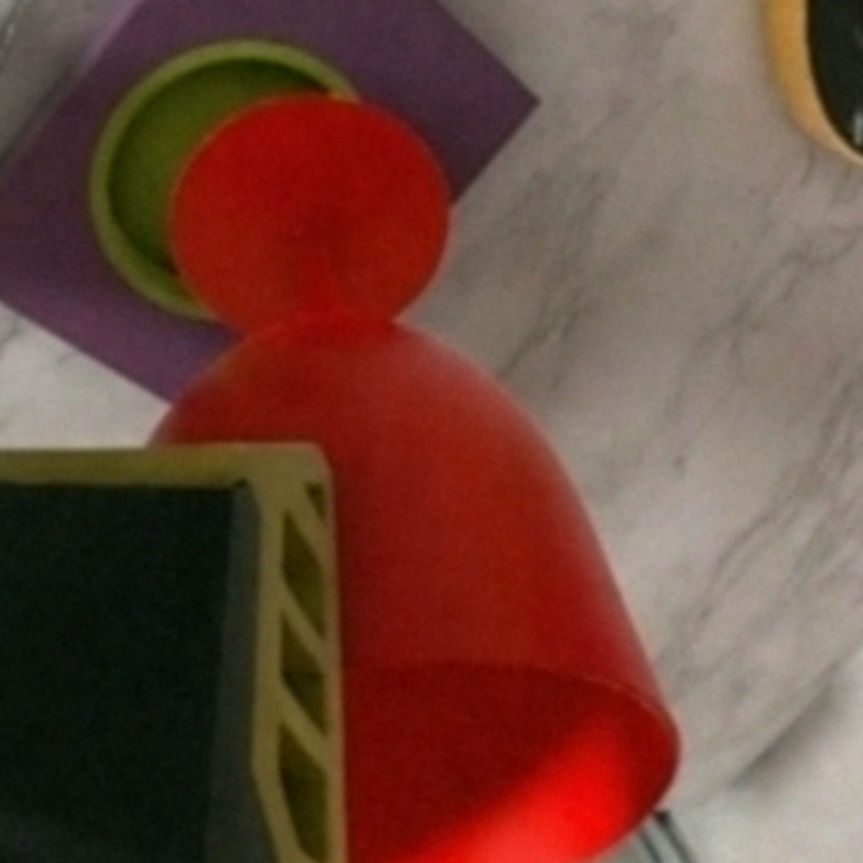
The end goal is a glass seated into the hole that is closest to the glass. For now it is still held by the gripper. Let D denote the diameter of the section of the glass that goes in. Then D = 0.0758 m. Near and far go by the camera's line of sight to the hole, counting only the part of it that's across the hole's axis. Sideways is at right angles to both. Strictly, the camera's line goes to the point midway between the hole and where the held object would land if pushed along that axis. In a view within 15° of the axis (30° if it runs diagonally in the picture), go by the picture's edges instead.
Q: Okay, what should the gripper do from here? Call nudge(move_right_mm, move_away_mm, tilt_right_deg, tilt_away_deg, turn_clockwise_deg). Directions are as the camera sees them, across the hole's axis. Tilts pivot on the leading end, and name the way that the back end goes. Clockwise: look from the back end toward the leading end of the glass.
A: nudge(-11.3, -8.5, 12, 1, 0)
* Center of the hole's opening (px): [240, 188]
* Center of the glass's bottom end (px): [310, 227]
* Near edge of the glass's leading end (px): [243, 110]
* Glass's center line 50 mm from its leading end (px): [323, 333]
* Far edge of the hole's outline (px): [300, 288]
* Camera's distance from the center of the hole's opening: 27.0 cm
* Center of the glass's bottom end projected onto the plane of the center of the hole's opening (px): [287, 191]
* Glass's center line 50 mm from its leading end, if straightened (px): [367, 316]
